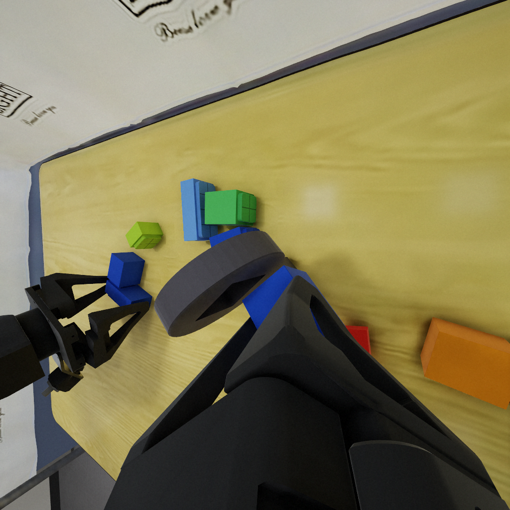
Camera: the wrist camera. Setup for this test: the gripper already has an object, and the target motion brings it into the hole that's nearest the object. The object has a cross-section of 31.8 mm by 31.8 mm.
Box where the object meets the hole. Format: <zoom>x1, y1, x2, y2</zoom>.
<zoom>140, 150, 360, 370</zoom>
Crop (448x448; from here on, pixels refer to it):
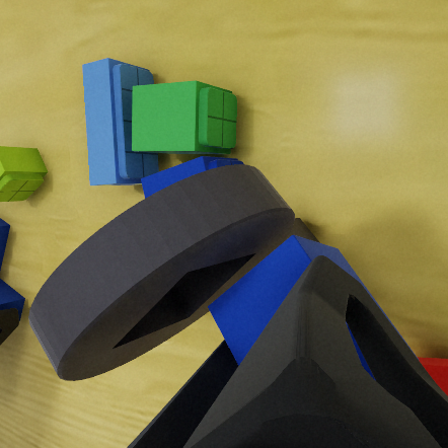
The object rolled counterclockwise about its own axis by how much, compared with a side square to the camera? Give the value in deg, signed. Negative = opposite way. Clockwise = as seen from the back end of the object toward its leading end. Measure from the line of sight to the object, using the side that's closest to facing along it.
21
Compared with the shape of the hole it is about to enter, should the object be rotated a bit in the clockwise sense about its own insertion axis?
No
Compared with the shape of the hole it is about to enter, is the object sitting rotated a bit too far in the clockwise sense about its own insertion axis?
Yes
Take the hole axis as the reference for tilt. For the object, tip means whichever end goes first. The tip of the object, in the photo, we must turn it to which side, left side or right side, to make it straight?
left
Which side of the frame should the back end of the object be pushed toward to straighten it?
Right
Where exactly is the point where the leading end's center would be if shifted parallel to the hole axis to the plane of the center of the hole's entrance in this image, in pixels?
(253, 246)
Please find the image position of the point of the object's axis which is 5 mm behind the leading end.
(285, 290)
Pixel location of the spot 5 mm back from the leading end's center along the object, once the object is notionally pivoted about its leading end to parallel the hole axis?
(286, 289)
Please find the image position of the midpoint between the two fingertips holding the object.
(291, 310)
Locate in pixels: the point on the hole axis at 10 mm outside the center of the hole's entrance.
(206, 326)
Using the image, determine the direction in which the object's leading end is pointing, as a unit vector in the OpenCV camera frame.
[-0.47, -0.75, 0.46]
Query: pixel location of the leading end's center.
(276, 275)
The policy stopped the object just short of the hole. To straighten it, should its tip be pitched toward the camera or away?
Its tip should be pitched toward the camera.
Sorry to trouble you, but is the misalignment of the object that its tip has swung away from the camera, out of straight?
Yes
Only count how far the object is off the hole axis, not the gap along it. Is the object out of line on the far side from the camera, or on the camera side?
On the camera side, 5.0 mm.
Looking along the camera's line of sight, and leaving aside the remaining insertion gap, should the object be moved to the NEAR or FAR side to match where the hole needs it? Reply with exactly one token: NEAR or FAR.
FAR
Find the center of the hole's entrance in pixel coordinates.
(188, 298)
